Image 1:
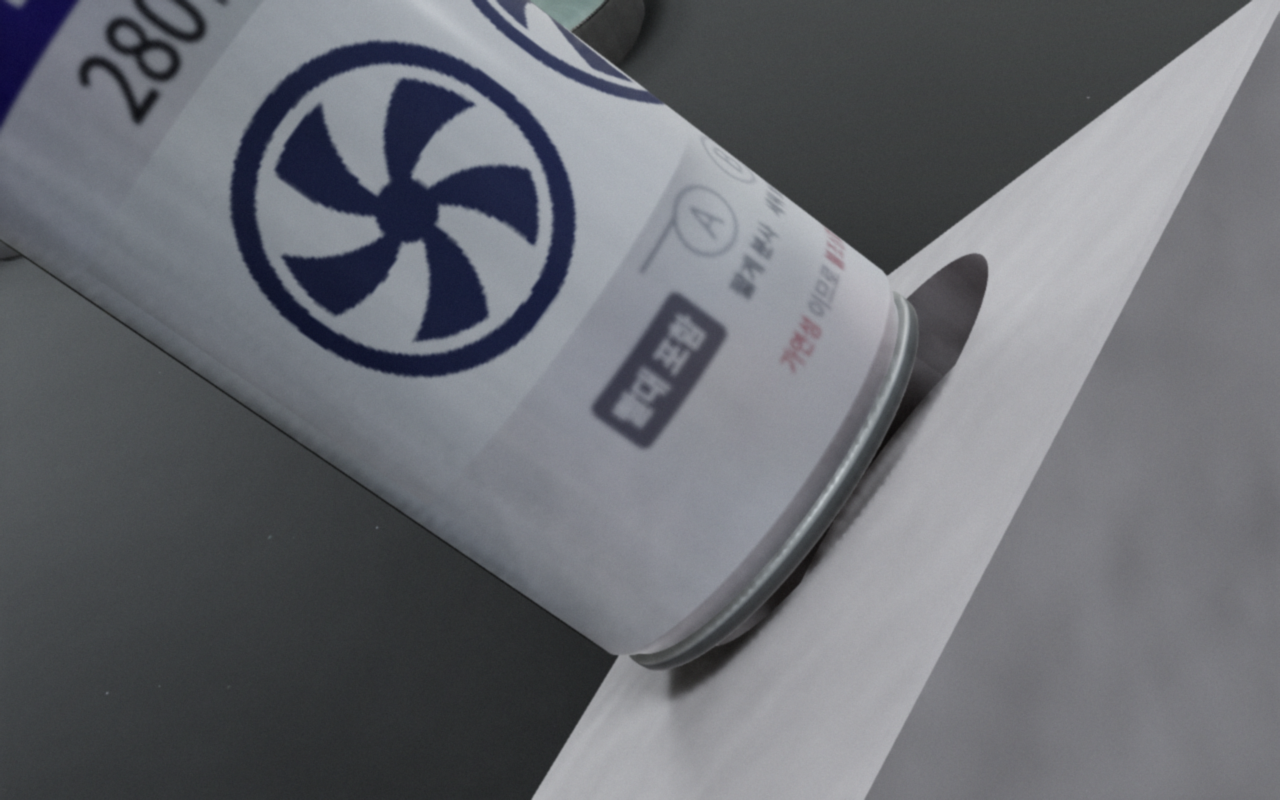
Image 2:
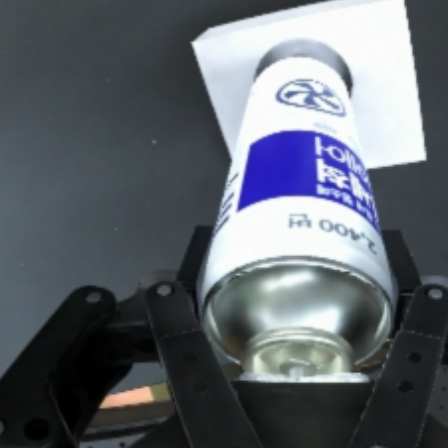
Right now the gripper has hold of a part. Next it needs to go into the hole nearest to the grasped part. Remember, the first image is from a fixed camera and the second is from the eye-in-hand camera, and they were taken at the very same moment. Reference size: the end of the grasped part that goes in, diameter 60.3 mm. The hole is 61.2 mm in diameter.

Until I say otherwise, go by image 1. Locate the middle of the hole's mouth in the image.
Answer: (838, 447)

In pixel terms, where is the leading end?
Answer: (772, 481)

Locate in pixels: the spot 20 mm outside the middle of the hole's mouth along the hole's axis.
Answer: (712, 359)

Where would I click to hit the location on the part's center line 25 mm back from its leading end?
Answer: (618, 370)

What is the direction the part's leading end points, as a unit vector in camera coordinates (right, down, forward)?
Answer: [0.80, 0.57, 0.20]

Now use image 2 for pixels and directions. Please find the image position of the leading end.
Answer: (299, 101)

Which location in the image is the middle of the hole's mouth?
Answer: (302, 86)

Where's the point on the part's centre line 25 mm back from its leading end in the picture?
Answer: (299, 119)

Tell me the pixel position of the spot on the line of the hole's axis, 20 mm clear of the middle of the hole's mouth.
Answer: (299, 98)

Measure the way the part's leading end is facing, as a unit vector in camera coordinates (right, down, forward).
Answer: [-0.03, -0.51, 0.86]

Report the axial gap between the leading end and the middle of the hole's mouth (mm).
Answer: 4.5

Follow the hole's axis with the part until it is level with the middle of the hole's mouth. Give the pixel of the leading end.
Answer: (300, 98)

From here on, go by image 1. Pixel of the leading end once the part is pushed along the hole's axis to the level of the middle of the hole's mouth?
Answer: (799, 500)

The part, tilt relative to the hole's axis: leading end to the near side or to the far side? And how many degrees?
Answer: 6° to the far side

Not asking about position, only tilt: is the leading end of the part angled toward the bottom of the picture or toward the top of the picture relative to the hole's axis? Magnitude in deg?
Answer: 1° down

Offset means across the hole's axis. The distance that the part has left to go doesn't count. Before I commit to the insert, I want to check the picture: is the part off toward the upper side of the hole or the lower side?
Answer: It's off toward the lower side in the picture.

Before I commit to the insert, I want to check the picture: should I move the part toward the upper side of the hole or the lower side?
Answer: Move it toward the upper side in the picture.

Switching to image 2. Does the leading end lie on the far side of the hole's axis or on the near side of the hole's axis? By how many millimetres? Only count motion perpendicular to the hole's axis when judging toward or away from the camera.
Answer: 8.5 mm to the far side

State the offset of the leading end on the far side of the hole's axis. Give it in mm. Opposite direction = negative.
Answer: 8.5

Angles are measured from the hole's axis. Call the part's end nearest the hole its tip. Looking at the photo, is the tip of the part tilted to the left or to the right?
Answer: To the left.
